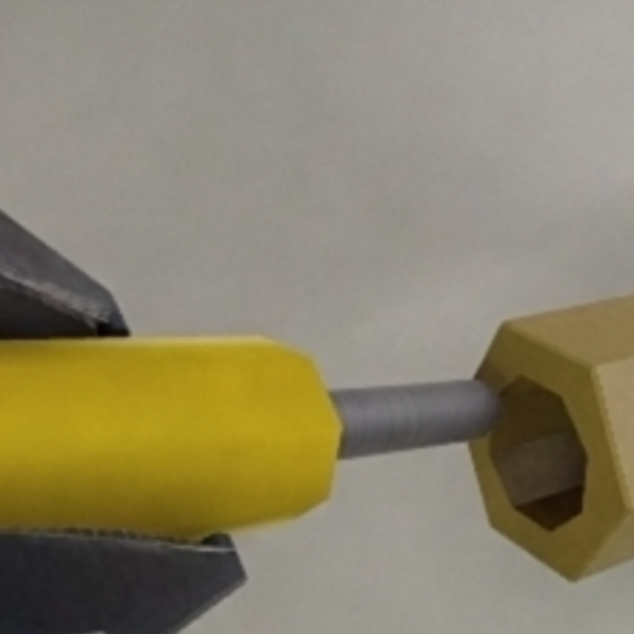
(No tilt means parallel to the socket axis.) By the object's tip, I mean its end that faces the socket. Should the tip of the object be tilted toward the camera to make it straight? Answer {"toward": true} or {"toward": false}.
{"toward": true}

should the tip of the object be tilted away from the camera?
no

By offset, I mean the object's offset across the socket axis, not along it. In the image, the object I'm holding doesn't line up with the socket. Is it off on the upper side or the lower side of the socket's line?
upper

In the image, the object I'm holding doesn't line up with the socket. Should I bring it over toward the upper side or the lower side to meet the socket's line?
lower

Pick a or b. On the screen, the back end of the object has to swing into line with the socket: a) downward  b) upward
a

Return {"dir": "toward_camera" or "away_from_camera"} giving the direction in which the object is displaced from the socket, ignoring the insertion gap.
{"dir": "away_from_camera"}
